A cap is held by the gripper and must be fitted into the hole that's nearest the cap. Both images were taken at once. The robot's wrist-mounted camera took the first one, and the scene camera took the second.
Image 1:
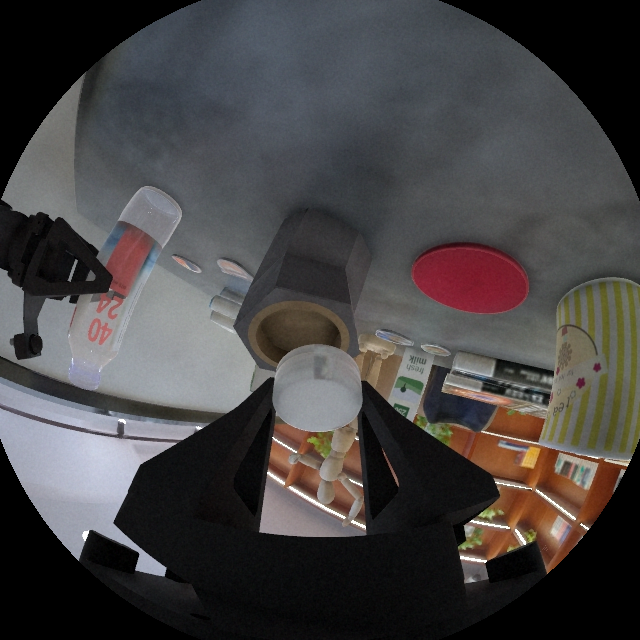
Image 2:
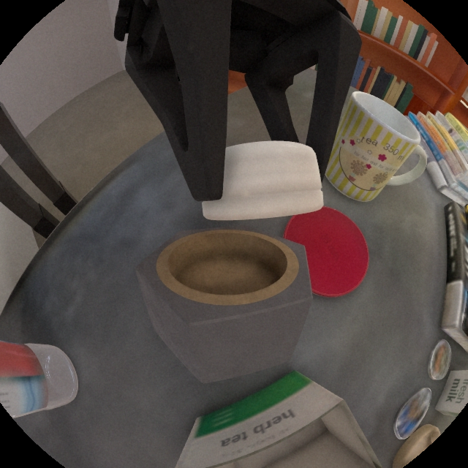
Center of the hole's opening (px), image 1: [298, 342]
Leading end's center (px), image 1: [317, 377]
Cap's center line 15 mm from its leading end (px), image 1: [317, 399]
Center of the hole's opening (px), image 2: [227, 256]
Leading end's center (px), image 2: [263, 211]
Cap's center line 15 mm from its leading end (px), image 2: [259, 168]
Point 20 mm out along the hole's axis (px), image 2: [227, 205]
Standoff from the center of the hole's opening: 18.0 mm
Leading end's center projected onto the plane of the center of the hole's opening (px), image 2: [260, 256]
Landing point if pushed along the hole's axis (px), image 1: [318, 351]

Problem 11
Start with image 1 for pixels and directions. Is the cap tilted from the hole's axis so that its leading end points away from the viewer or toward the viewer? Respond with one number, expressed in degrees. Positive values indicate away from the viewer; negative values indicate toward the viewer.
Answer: 14

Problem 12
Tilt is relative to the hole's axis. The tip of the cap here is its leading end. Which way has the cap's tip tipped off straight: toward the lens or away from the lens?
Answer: Away from the lens, by 14°.

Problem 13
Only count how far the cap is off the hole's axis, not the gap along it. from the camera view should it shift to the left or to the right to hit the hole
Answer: to the left

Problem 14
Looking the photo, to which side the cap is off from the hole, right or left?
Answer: Right

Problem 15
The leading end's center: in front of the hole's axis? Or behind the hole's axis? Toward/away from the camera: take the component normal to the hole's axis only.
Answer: Behind

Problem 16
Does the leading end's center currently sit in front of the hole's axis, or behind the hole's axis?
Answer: Behind
